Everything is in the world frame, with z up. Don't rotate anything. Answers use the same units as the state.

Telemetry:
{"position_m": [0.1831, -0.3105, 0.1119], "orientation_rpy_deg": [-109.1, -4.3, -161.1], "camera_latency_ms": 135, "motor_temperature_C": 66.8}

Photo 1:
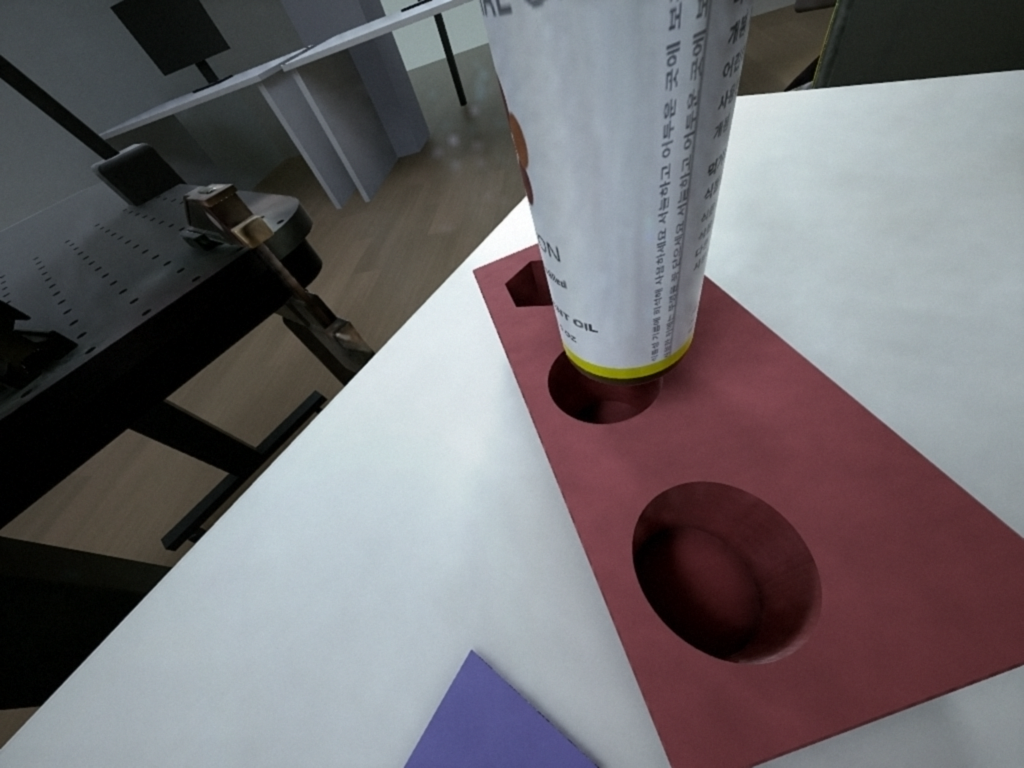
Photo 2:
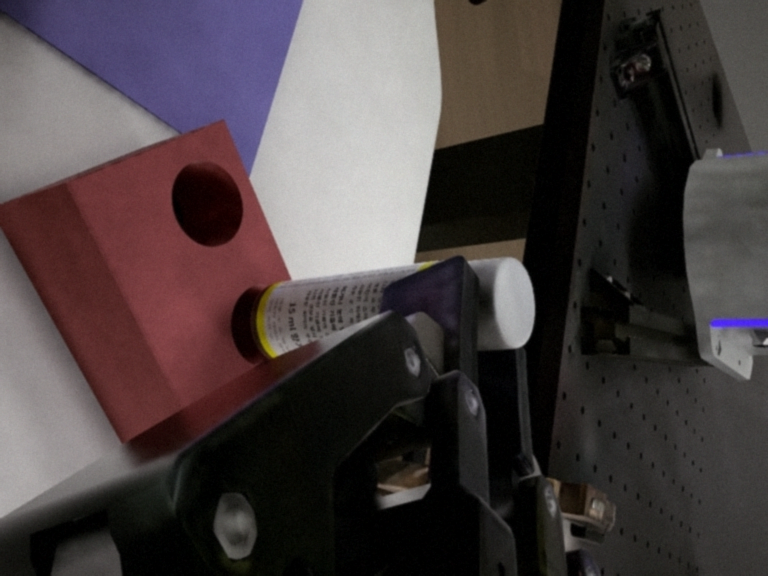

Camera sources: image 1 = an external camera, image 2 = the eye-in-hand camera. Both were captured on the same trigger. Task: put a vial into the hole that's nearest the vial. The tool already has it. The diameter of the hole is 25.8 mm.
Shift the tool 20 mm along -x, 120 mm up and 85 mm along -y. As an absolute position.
[0.1631, -0.3955, 0.2319]
